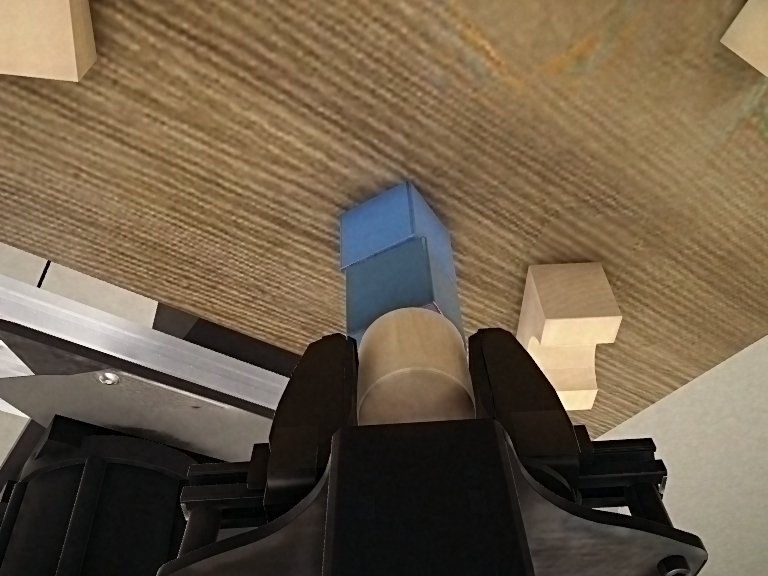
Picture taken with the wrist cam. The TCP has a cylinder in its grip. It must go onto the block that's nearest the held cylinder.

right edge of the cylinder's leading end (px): (464, 348)
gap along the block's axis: 15.4 mm

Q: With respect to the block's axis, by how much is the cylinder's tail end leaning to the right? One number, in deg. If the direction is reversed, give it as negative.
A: 0
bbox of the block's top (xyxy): [343, 302, 471, 385]
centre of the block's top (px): (409, 346)

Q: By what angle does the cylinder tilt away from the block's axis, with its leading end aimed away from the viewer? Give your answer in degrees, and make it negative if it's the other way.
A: 20

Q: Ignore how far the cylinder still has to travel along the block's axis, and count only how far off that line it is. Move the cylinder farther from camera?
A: Yes

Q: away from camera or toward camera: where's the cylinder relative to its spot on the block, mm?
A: toward camera, 16.2 mm
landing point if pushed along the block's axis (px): (407, 311)
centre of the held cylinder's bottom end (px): (411, 353)
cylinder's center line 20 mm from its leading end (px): (414, 395)
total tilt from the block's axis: 20°
